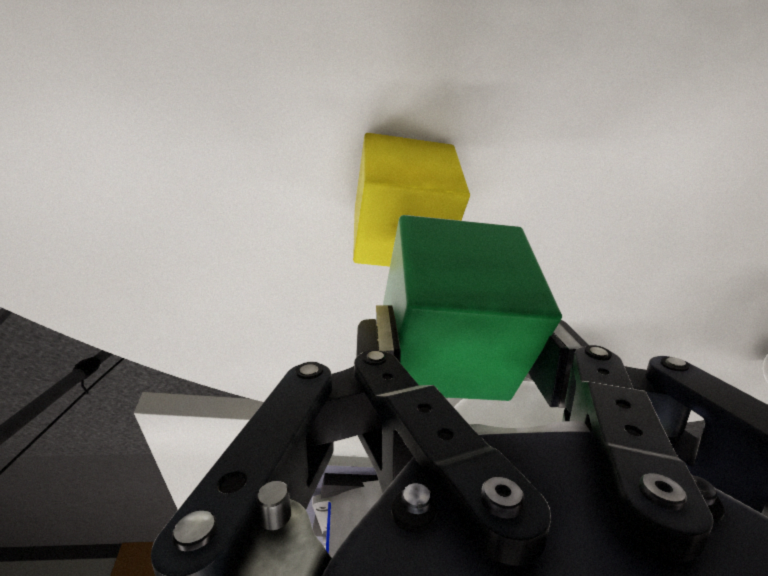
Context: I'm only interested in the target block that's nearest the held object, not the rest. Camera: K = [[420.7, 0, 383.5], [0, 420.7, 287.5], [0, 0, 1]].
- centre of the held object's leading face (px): [447, 267]
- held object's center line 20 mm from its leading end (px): [454, 299]
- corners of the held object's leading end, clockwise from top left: [399, 212], [523, 225], [486, 310], [382, 302]
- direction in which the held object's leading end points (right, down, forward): [-0.03, -0.69, 0.73]
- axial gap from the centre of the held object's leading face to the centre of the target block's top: 30 mm
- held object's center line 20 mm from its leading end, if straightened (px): [454, 300]
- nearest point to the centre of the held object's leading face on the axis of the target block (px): [413, 273]
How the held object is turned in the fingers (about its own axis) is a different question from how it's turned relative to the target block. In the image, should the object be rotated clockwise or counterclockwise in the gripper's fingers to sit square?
counterclockwise
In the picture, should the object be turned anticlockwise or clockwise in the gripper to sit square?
anticlockwise
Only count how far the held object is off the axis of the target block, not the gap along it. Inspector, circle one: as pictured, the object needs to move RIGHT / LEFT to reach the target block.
Left
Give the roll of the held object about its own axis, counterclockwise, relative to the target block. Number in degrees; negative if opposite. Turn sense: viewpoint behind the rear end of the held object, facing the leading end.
+1.4
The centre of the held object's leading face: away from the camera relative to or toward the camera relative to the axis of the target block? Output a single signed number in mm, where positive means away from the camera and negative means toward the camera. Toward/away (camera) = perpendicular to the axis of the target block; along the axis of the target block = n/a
-1
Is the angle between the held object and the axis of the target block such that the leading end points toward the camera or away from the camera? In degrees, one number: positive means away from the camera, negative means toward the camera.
+1.4
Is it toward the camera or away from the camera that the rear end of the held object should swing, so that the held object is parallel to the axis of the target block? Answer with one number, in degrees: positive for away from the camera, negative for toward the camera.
+1.4
